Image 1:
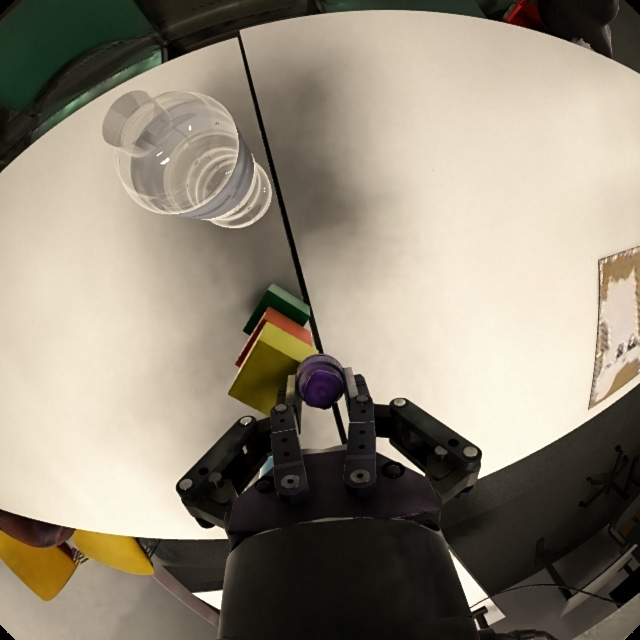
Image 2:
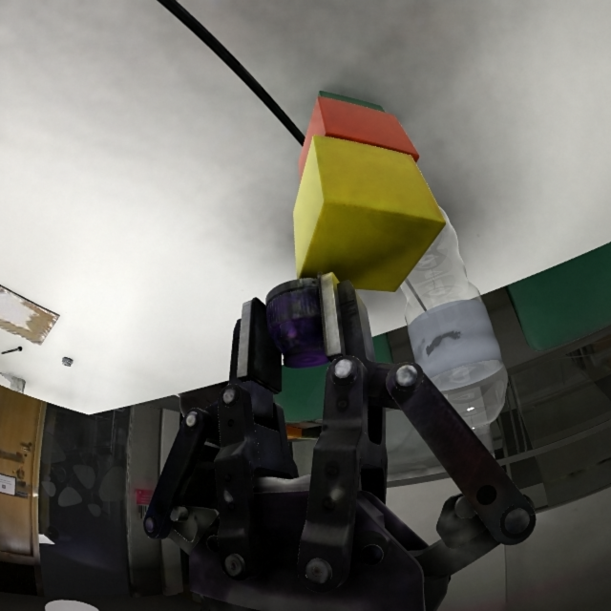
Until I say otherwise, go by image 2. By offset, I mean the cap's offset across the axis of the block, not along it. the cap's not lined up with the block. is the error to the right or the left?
to the left

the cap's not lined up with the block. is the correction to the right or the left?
to the right

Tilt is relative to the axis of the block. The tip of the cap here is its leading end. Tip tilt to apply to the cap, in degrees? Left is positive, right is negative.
-2°

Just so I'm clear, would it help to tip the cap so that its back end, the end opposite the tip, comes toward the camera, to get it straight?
Yes

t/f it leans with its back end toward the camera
false

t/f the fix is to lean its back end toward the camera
true

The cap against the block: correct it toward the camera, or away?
toward the camera
